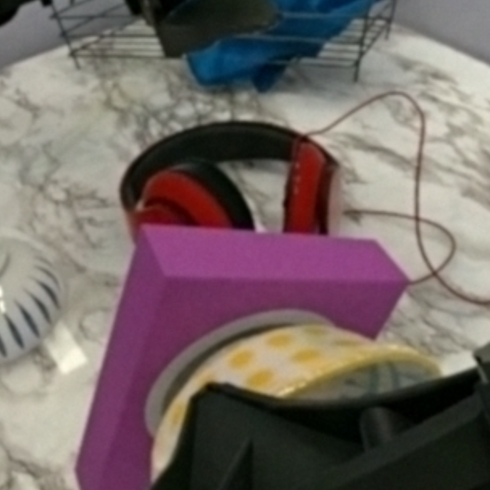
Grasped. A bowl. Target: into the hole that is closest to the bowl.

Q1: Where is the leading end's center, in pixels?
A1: (240, 384)

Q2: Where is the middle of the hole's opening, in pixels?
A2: (248, 390)

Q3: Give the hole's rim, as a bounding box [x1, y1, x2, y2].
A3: [161, 323, 329, 445]

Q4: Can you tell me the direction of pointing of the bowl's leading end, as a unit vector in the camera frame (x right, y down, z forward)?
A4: [-0.46, -0.54, 0.70]

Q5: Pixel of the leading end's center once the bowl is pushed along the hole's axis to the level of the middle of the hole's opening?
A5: (237, 376)

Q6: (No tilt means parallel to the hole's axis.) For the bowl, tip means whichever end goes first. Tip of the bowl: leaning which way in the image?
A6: Left

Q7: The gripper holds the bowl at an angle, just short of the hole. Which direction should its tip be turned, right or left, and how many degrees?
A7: Right, 6 degrees

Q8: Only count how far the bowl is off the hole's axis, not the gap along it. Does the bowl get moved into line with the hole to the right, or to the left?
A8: right

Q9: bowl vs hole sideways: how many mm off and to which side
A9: 1.7 mm, left

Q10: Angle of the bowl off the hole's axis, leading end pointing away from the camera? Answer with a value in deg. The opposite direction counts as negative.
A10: 1

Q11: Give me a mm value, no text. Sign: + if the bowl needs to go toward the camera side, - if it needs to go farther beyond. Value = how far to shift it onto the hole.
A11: -12.6

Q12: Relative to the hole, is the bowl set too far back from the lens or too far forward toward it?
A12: Too far forward toward the lens, 12.6 mm.

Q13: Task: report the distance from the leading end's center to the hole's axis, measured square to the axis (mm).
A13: 12.7 mm
